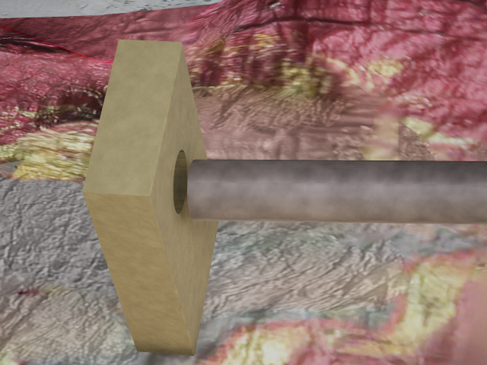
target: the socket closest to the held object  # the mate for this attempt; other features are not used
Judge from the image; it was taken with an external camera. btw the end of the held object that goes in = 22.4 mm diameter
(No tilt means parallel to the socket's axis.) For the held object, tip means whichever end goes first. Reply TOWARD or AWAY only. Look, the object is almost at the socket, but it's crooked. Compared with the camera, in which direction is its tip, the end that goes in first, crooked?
AWAY
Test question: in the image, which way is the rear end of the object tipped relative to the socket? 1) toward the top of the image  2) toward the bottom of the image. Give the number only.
1
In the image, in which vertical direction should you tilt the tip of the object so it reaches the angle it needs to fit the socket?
Up
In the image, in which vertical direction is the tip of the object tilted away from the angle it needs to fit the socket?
Down
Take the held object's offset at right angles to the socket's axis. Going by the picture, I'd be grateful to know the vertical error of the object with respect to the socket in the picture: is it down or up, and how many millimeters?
Down, 2.6 mm
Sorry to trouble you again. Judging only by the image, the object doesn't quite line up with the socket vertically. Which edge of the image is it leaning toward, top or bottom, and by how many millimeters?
Bottom, 2.6 mm
